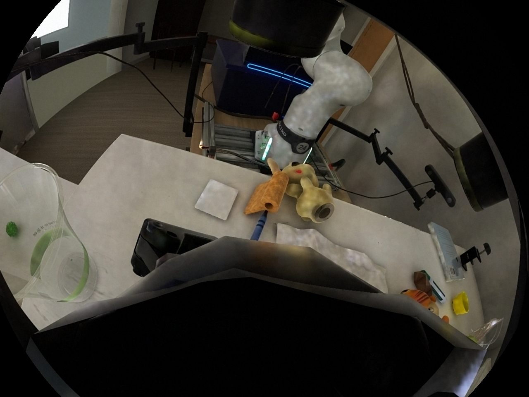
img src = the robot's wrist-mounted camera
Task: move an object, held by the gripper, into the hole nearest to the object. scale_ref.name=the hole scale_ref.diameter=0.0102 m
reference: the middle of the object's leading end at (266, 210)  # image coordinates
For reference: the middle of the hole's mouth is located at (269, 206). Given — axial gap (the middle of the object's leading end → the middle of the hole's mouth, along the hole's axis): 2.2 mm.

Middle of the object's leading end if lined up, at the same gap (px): (268, 207)
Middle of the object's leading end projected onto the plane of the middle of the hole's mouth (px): (267, 209)
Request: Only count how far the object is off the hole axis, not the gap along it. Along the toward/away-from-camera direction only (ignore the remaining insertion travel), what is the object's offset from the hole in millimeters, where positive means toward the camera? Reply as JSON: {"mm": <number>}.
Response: {"mm": -7}
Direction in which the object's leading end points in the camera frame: [0.31, -0.66, 0.68]
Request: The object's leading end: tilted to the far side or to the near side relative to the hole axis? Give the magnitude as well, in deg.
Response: 0°
